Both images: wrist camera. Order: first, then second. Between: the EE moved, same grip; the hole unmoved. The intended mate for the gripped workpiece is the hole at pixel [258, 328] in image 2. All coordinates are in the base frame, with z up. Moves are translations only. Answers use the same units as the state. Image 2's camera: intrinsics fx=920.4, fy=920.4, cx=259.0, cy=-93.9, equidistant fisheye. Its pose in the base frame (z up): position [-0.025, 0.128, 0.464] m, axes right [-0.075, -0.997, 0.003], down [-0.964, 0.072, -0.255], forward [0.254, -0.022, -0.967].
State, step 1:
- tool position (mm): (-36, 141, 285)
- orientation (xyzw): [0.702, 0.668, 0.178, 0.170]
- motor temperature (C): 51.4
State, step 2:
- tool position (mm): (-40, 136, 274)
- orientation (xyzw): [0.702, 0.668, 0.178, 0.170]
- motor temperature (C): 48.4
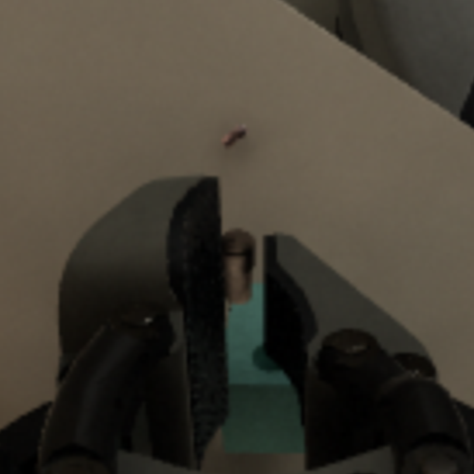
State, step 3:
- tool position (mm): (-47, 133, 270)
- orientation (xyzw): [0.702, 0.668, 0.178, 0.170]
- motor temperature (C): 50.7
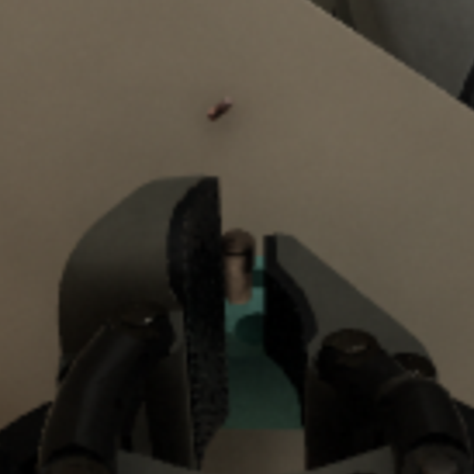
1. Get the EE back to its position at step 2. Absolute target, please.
(-40, 136, 274)
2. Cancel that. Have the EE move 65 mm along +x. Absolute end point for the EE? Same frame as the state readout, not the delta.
(18, 133, 270)
